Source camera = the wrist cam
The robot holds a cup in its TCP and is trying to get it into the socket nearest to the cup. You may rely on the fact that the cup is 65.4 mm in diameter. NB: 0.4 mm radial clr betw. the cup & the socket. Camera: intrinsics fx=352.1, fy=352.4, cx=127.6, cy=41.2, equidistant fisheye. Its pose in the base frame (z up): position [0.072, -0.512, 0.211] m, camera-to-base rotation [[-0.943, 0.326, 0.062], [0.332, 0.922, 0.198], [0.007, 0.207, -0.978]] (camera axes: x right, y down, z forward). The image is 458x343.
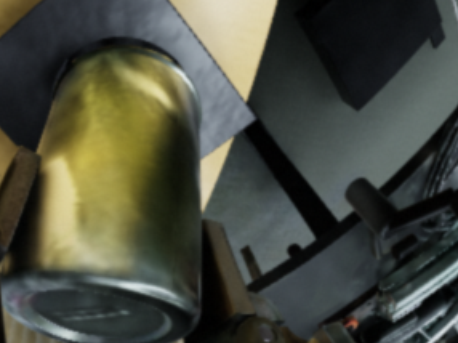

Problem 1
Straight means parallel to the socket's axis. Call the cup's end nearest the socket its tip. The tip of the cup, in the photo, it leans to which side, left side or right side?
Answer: right
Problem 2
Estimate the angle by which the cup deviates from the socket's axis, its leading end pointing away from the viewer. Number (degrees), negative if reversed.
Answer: -10
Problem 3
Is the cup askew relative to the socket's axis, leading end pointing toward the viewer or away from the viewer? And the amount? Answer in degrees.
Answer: Toward, 10 degrees
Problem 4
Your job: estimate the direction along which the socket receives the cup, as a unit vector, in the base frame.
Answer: [0.00, 0.00, -1.00]
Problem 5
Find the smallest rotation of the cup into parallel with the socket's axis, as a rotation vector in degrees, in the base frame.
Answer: [8, -8, 0]
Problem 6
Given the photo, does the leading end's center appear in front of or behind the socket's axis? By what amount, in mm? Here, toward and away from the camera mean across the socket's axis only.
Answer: In front, 0.3 mm
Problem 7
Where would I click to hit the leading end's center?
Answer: (126, 114)
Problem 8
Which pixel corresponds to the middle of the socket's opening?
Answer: (122, 108)
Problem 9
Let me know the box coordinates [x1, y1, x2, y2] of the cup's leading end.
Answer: [52, 45, 200, 169]
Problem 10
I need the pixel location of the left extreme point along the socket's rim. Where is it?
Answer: (50, 106)
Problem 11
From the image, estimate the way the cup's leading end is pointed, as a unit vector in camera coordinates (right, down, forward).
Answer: [0.07, -0.38, 0.92]
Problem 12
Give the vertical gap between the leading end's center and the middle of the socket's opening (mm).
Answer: 8.0 mm
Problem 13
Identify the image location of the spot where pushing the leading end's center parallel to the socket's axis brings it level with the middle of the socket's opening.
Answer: (126, 107)
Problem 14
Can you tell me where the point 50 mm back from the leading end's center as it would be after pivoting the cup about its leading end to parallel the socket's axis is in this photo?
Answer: (126, 180)
